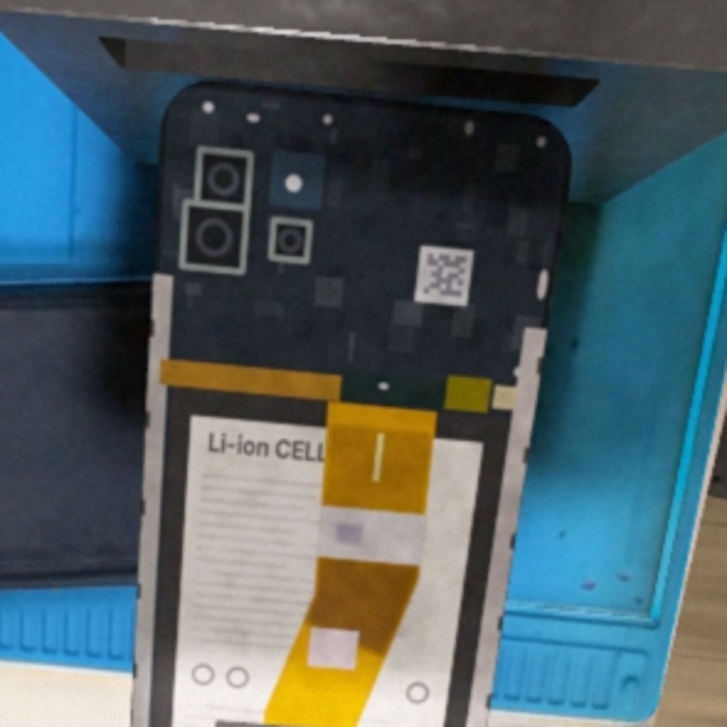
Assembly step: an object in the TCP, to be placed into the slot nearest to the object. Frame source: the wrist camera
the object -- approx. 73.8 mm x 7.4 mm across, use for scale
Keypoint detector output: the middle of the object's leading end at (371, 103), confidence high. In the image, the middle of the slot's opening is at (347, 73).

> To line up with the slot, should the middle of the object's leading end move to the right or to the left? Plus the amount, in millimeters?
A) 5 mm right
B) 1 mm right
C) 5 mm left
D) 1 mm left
C
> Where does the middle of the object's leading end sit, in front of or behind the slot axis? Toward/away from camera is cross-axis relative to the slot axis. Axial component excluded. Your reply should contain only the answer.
behind
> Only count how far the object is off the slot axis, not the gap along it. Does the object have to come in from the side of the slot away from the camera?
Yes
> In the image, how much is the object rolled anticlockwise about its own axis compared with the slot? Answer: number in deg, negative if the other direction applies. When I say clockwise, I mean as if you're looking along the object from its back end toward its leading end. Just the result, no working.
-2
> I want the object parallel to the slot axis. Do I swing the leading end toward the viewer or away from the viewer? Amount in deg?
0°
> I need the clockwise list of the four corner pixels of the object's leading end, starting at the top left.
(184, 76), (557, 116), (544, 129), (191, 92)
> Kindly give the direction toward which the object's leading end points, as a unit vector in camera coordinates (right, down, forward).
[0.09, -0.98, -0.20]
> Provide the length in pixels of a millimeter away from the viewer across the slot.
2.3
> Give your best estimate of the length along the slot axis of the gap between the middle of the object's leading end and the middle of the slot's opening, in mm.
1 mm
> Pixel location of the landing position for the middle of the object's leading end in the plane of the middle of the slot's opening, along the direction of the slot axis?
(371, 97)
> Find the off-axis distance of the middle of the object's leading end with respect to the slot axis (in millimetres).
11 mm
